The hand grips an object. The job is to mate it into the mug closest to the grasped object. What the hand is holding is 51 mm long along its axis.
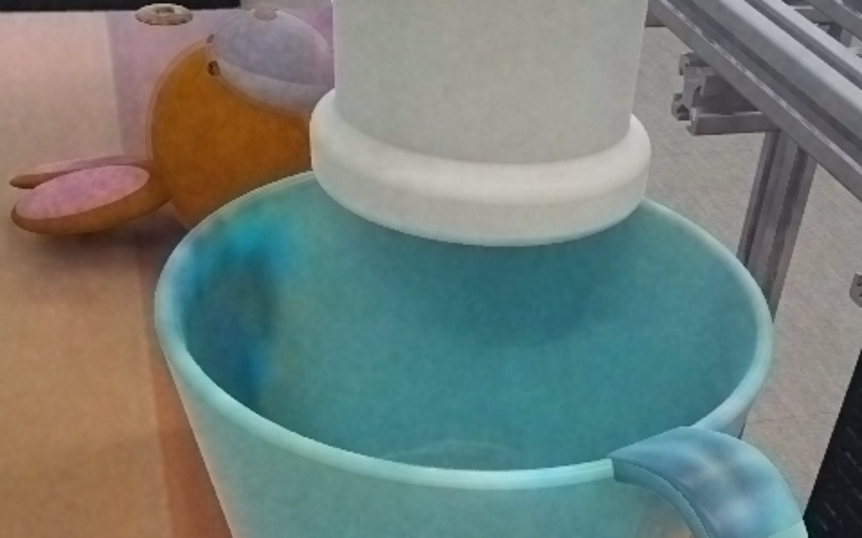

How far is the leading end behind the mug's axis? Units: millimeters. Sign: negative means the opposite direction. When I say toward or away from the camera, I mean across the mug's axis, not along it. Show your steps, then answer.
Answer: Leading end at (479, 176), mug at (471, 285)
Gap along the axis ≈ 10.9 mm
Pushed straight in, it lands at (473, 286)
Its miss has a component of 0.2 px toward the viewer
Scale that way ≈ 5.3 px/mm
Offset = 0.2 / 5.3 = 0.0 mm
=> 0.0

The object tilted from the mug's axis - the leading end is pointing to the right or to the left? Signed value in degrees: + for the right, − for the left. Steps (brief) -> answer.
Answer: Leading end at (479, 176)
10 mm back along its center line: (486, 58)
If it were straight, that would be at (486, 60)
The difference has a component of 0.7 px to the right
At about 12.06 px/mm, that's 0.7 / 12.06 = 0.1 mm
Its top leans asin(0.1 / 10) = 1° that way, so its leading end points to the left
=> -1

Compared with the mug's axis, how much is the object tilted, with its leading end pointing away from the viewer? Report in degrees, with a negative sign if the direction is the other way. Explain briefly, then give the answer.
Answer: If it were straight, the object would be seen about 66° from end-on
It's seen about 68° from end-on
Its top leans 68 - 66 = 2° away from the viewer, so its leading end points toward the viewer
=> -2
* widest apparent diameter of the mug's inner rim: 583 px
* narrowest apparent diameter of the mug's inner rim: 302 px
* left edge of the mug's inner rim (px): (179, 265)
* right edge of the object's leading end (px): (643, 190)
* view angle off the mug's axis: 60°
